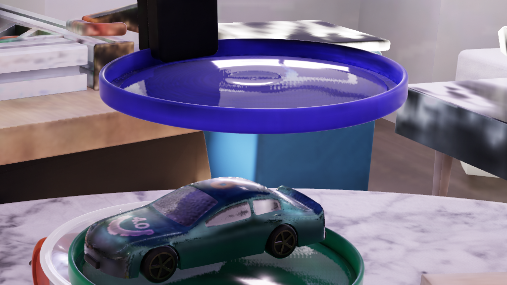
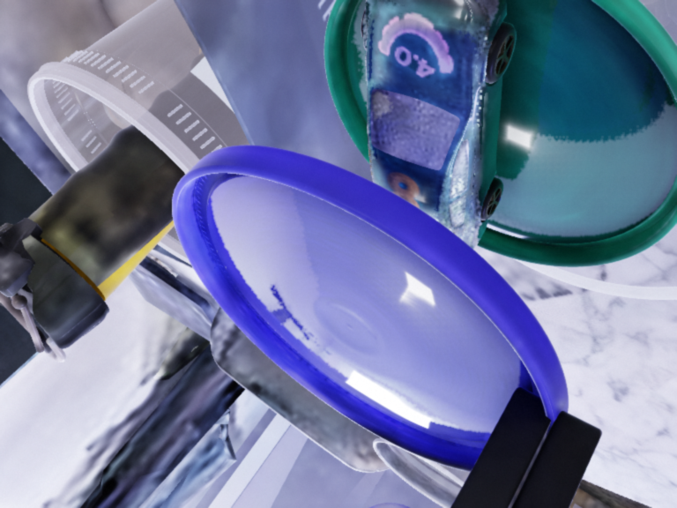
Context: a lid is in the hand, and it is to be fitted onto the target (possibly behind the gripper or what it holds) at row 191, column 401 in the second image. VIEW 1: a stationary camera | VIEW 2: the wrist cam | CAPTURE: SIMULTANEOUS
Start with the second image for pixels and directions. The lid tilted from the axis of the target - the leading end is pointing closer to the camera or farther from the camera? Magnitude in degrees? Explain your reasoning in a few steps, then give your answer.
If it were straight, the lid would be seen about 69° from end-on
It's seen about 66° from end-on
Its tail end leans 69 - 66 = 3° closer to the camera, so its leading end points farther from the camera
Answer: Farther, 3 degrees
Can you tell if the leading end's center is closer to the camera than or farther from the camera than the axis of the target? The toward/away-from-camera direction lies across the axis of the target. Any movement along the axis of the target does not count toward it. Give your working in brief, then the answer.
The second image: leading end at (360, 312), target at (401, 191)
The first image: leading end at (253, 93), target at (230, 184)
Let g be the gap along the axis, d the offset away from the second image's camera, and s the offset to the right in the second image
s ≈ 8.1 mm
In the second image it looks 24.3 mm out along the axis: 0.86 g + 0.52 d - 0.02 s = 24.3
In the first image it looks 4.7 mm across the axis (right is positive): 0.98 d - 0.18 s = 4.7
Solving: g = 24.6 mm, d = 6.3 mm
Answer: Farther
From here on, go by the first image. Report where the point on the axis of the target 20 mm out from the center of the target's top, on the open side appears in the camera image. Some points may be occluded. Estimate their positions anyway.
(235, 116)
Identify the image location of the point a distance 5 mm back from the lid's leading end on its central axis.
(253, 76)
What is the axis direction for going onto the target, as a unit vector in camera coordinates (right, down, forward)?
[-0.07, 0.96, 0.27]
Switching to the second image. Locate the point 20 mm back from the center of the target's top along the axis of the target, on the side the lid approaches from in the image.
(348, 260)
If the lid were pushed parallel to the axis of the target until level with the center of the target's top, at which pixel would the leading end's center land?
(423, 226)
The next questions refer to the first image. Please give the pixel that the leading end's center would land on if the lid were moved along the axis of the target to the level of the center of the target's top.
(247, 175)
